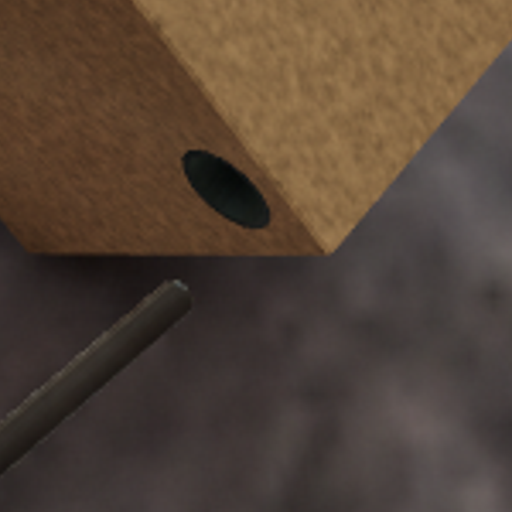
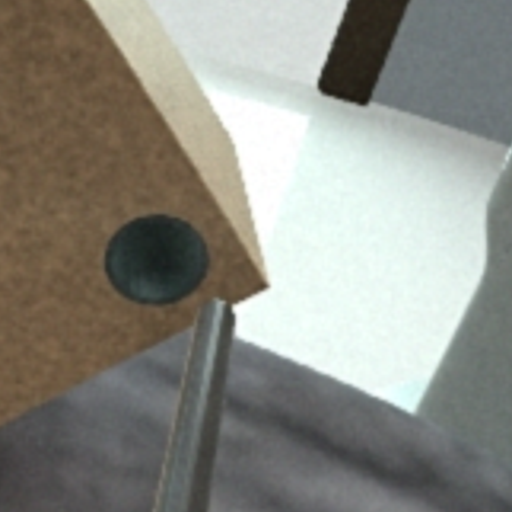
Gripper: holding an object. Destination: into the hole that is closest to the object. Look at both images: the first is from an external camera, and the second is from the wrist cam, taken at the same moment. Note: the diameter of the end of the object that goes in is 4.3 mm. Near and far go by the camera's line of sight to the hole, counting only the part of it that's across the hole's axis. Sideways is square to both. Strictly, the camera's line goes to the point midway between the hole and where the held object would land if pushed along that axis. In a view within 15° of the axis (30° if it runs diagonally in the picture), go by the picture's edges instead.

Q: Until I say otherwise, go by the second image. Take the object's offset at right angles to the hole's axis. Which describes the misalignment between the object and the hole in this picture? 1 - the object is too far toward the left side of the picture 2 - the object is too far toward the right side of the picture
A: 2
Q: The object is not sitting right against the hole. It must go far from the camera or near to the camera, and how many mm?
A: Far from the camera, by 1.0 mm.
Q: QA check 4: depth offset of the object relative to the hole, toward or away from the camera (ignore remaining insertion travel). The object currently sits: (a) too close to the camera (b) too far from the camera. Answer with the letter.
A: a
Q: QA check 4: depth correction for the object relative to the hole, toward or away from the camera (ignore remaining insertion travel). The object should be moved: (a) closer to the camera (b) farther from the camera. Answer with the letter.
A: b
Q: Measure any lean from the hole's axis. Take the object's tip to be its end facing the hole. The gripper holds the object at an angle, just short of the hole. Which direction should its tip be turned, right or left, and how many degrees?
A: Left, 10 degrees
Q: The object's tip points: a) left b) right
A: b
